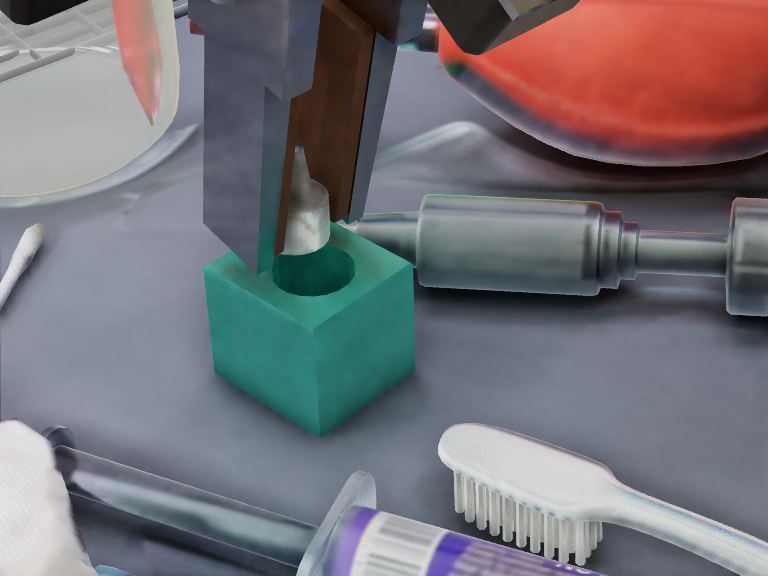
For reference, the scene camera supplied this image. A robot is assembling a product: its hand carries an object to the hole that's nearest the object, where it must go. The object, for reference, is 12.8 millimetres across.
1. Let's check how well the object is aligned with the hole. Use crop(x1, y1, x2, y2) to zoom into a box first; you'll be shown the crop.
crop(200, 120, 410, 330)
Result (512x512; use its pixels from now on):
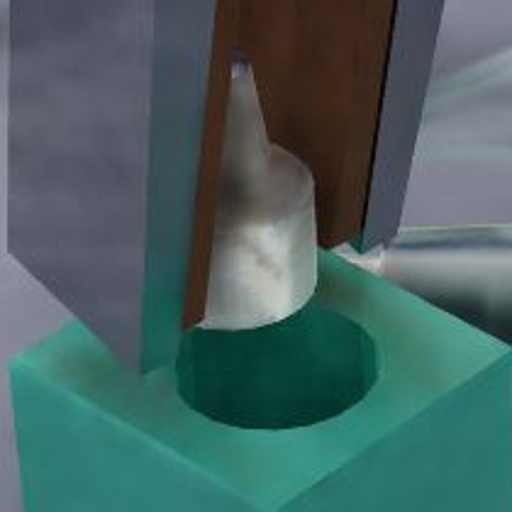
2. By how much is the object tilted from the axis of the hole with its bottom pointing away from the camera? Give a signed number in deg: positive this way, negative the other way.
0
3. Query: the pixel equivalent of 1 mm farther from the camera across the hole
7.8
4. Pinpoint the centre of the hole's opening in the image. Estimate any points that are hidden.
[275, 365]
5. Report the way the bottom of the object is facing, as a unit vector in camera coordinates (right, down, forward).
[0.01, 0.80, 0.61]
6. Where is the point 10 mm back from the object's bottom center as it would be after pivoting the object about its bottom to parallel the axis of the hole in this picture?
[225, 173]
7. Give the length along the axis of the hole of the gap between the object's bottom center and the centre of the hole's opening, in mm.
5.8 mm
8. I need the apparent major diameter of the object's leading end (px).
168 px
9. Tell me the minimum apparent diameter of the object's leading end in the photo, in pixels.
97 px
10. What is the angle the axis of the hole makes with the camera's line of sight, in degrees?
53°
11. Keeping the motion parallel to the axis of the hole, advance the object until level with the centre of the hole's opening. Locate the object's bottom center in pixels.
[237, 341]
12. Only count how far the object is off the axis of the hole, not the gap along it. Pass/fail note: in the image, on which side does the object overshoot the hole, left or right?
Left
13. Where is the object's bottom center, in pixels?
[233, 280]
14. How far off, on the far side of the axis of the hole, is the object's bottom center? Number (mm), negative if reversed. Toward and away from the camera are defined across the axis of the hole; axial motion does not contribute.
3.5
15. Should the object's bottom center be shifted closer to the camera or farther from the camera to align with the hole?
Closer
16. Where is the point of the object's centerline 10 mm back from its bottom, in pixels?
[227, 173]
